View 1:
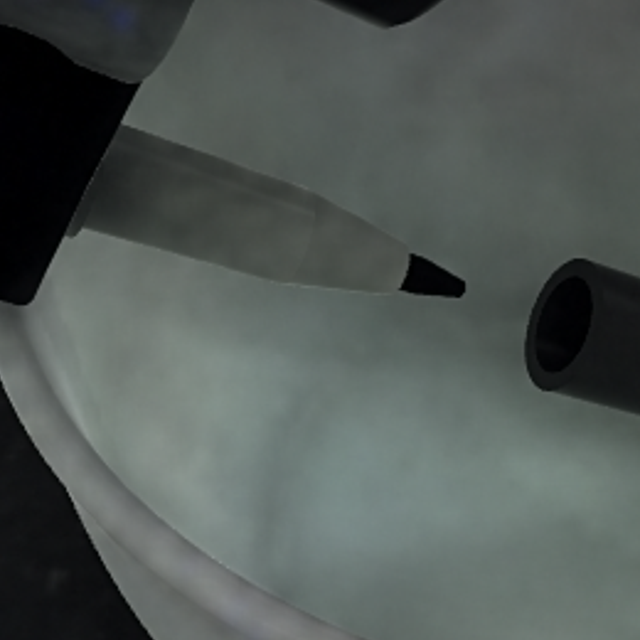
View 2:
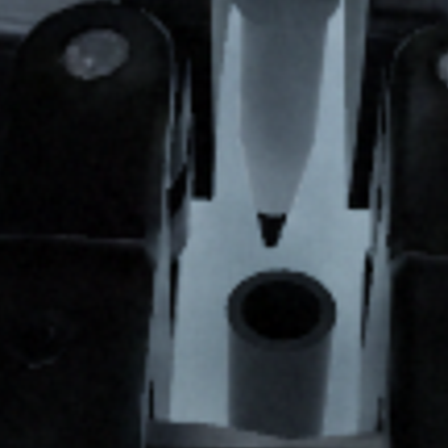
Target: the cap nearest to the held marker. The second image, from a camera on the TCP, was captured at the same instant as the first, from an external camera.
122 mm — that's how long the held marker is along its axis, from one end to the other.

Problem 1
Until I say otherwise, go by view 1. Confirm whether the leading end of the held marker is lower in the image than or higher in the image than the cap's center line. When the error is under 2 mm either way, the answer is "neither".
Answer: neither
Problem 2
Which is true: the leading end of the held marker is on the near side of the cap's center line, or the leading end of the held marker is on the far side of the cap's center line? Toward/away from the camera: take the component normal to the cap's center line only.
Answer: Near side
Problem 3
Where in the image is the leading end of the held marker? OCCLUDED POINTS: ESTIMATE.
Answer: (466, 290)
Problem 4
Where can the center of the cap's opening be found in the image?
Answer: (563, 324)
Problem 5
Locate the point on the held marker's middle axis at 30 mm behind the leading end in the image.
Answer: (147, 190)
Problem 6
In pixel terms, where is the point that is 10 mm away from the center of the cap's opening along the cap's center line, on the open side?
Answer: (472, 297)
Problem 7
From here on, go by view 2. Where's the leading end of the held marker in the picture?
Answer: (270, 246)
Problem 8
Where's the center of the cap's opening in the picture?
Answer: (281, 310)
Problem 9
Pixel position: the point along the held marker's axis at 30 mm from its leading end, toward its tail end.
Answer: (283, 35)
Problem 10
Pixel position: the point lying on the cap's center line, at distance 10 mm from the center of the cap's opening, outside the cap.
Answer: (284, 249)
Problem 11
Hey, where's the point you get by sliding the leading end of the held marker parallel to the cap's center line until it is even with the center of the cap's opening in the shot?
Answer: (267, 319)
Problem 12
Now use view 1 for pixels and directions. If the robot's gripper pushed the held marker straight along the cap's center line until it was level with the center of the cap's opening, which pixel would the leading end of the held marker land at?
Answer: (576, 324)
